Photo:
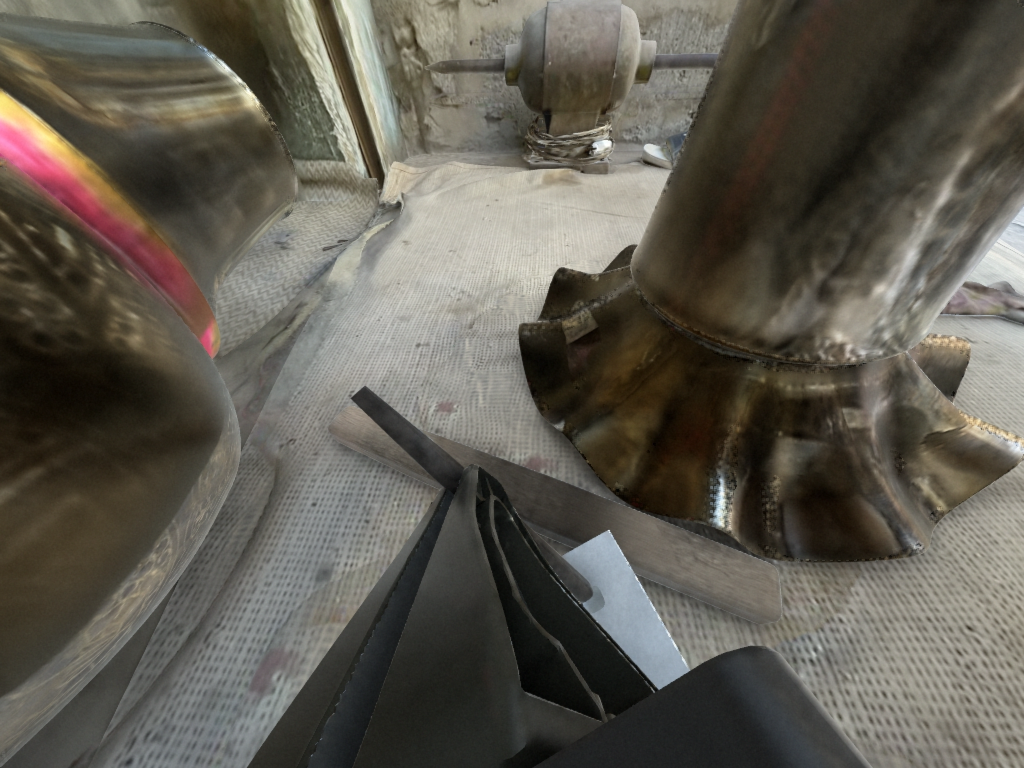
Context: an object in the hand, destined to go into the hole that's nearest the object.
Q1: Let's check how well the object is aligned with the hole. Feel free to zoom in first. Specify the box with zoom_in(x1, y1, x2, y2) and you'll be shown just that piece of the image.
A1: zoom_in(530, 550, 630, 650)
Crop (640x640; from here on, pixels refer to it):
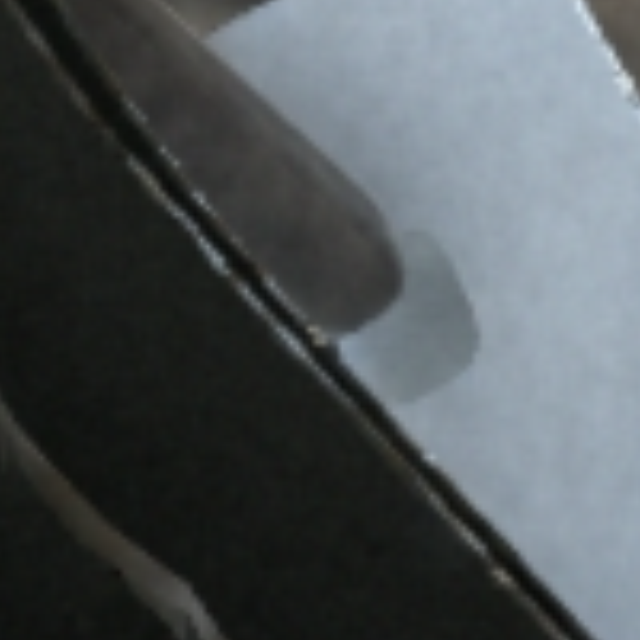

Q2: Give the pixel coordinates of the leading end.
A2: (355, 273)

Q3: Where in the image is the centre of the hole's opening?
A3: (400, 316)

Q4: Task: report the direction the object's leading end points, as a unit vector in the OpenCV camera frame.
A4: [0.62, 0.70, 0.35]

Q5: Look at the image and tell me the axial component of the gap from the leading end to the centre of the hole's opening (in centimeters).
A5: 0.4 cm

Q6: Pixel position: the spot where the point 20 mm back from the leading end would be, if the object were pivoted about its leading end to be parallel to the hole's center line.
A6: (238, 136)

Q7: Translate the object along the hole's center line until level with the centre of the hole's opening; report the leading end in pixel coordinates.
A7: (375, 295)

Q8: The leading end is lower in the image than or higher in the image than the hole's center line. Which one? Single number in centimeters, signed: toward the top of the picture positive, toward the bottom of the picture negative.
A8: 0.1

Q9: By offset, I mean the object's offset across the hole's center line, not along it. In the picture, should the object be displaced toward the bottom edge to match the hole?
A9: Yes

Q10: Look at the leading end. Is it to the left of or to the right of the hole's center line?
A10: left

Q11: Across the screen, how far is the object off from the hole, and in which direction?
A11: 1 mm to the left

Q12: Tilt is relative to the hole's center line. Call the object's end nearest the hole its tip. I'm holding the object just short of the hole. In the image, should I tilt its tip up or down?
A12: Up

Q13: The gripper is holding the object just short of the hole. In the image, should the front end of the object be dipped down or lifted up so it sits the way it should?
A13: up

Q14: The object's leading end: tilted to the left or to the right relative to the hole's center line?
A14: right

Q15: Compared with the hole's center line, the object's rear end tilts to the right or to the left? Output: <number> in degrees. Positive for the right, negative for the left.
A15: -12.4
